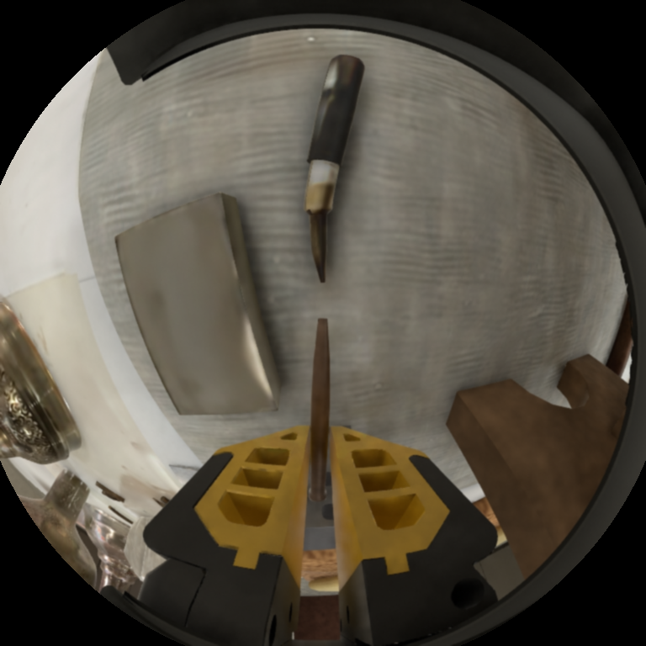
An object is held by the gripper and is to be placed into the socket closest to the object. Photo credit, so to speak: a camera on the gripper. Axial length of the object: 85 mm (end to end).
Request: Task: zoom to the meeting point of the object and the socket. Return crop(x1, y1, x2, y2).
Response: crop(260, 440, 360, 540)
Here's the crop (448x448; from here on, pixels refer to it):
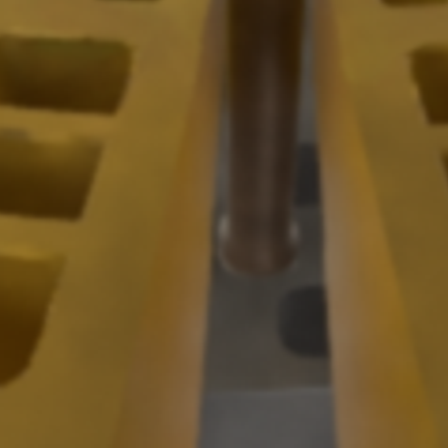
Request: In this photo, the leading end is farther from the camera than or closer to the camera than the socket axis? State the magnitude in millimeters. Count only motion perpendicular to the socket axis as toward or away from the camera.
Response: 0 mm
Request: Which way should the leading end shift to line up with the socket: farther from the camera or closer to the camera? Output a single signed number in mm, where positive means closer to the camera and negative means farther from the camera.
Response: 0
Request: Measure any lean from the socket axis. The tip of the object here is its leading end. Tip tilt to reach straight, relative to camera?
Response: 9° away from the camera.
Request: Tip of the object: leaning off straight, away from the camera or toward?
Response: Toward
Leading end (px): [258, 252]
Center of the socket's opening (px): [319, 320]
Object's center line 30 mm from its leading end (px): [263, 66]
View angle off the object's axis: 35 deg
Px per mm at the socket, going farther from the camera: 7.0
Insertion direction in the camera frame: [-0.02, 0.92, 0.39]
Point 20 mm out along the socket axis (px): [328, 253]
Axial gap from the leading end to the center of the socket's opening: 20 mm
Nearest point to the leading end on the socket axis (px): [328, 252]
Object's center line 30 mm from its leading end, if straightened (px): [260, 104]
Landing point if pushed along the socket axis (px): [257, 320]
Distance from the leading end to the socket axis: 7 mm
